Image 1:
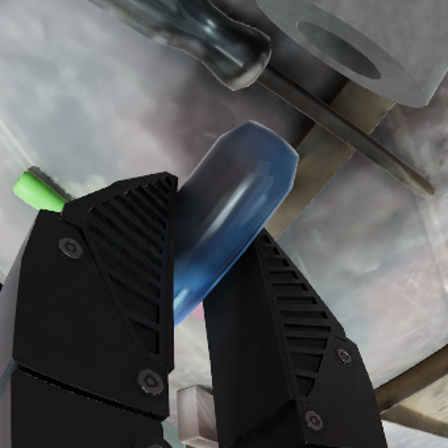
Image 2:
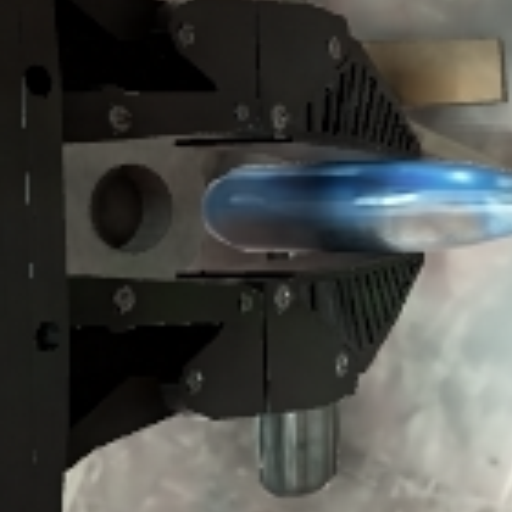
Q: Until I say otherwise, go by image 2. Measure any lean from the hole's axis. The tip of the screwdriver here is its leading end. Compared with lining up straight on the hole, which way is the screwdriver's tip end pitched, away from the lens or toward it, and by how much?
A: Toward the lens, 9.1°
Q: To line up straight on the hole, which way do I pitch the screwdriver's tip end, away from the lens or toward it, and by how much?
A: Away from the lens, 9.1°
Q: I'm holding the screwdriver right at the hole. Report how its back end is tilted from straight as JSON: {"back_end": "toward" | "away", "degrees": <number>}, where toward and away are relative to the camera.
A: {"back_end": "away", "degrees": 9.1}
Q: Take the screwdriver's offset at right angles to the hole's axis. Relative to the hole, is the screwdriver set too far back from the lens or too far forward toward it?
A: Too far back from the lens, 3.0 mm.
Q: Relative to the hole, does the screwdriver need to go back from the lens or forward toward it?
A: Forward toward the lens, 3.0 mm.
